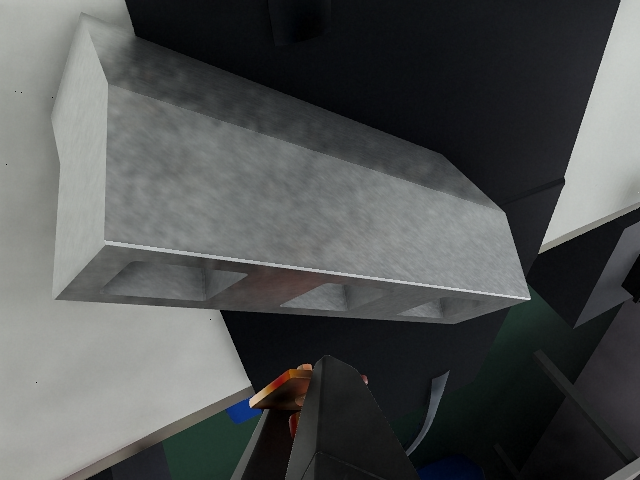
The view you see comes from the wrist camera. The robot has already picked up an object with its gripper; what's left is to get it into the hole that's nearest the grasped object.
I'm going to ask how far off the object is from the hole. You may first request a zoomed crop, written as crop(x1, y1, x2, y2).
crop(90, 90, 480, 480)
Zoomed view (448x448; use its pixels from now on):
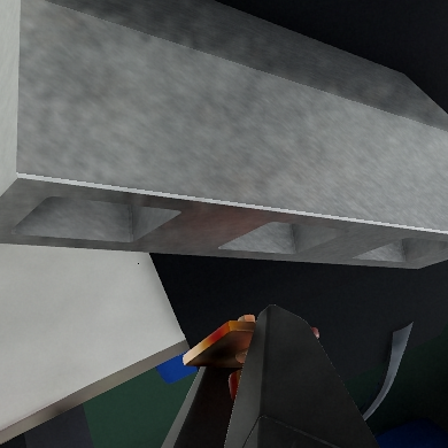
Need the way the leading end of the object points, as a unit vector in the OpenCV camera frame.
[-0.20, -0.79, 0.57]
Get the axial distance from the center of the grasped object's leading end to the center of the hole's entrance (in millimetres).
17.2
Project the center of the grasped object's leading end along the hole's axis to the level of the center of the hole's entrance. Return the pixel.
[237, 246]
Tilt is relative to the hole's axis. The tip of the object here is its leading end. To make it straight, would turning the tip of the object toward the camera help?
Yes
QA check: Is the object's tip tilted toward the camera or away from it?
The tip is tilted 13° away from the camera.
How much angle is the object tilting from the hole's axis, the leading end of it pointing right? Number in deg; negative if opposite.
-4
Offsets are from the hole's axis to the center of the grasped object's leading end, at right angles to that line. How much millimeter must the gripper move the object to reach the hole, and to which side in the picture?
11.5 mm to the right
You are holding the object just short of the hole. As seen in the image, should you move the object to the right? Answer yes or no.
Yes
